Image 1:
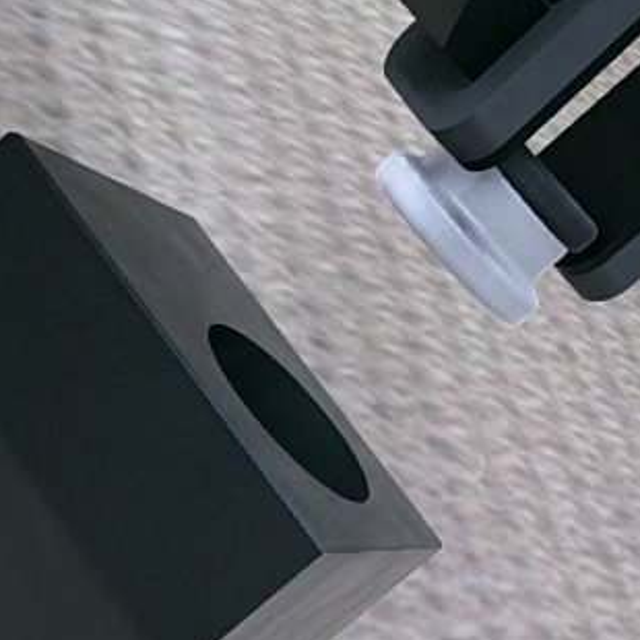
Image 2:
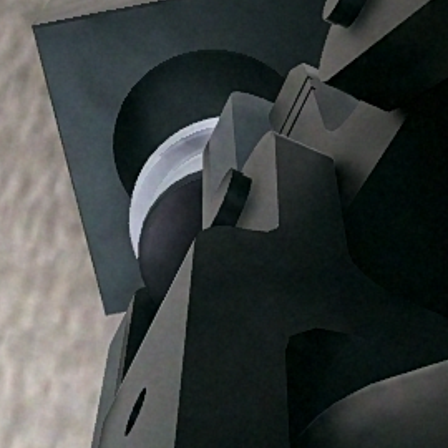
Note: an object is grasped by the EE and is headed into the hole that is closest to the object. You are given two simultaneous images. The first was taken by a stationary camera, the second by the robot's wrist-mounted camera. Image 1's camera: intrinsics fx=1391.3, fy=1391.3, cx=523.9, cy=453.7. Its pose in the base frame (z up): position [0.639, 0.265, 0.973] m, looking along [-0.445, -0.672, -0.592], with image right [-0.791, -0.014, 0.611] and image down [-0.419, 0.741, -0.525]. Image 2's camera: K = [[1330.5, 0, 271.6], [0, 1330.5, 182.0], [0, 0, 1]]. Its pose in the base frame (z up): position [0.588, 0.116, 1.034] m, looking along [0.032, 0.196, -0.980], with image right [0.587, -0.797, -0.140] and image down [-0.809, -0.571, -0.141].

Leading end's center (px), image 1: (443, 252)
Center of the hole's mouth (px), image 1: (291, 412)
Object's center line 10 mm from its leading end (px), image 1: (511, 190)
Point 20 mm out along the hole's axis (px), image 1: (426, 296)
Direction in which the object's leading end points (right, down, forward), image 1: [-0.75, 0.65, 0.14]
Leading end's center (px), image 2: (234, 213)
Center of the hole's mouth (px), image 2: (213, 147)
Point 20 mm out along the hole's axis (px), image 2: (209, 199)
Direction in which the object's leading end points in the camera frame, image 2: [-0.04, -0.31, 0.95]
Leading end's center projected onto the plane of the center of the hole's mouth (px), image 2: (235, 148)
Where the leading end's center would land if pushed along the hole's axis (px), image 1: (279, 394)
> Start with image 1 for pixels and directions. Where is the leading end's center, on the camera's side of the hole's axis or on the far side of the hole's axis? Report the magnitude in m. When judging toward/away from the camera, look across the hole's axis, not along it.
Far side, 0.001 m
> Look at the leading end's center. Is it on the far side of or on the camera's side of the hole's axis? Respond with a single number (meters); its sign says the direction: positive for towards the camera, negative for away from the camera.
-0.001
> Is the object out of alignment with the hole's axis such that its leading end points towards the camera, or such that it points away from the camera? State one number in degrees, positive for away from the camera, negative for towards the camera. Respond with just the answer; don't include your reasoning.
0.0
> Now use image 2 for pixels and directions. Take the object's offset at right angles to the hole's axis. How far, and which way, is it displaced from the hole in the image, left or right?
3 mm right
